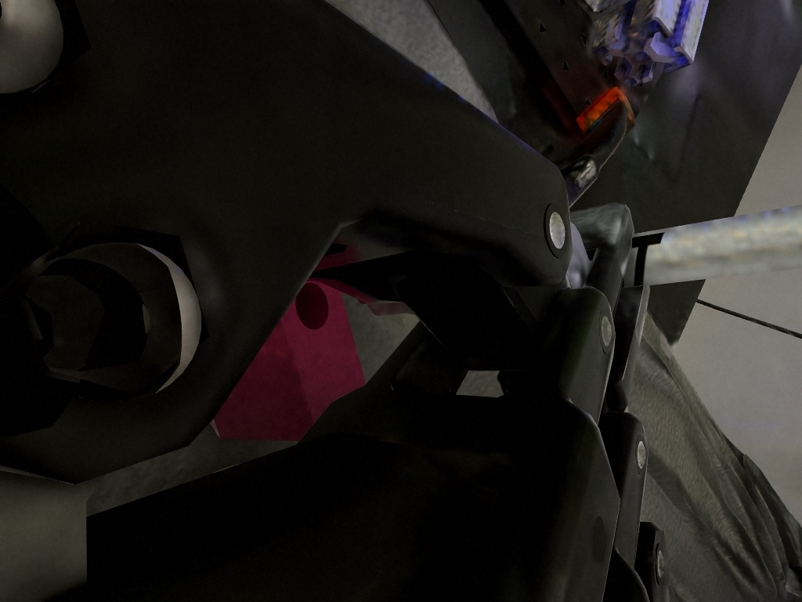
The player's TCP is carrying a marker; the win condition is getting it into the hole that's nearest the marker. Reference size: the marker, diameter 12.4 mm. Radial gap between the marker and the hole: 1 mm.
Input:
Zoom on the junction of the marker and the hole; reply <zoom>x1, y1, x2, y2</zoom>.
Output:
<zoom>270, 240, 390, 360</zoom>
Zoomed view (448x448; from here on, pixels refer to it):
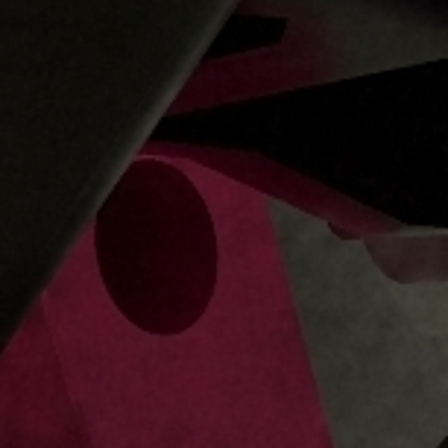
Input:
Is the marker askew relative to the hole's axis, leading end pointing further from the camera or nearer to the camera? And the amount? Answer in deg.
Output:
Further, 5 degrees
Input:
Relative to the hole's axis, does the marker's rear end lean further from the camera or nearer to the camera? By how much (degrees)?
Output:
Nearer, 5 degrees
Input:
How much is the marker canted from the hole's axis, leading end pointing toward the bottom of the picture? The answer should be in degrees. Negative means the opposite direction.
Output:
-1
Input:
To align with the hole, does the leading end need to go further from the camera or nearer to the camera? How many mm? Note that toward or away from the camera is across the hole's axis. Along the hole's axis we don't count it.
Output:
Nearer, 7.4 mm
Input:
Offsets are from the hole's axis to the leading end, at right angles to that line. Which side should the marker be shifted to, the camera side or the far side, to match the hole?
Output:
The camera side, 7.4 mm.
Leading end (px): (332, 222)
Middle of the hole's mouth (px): (159, 246)
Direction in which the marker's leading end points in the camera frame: [-0.80, 0.10, 0.60]
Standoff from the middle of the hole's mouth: 12.0 mm
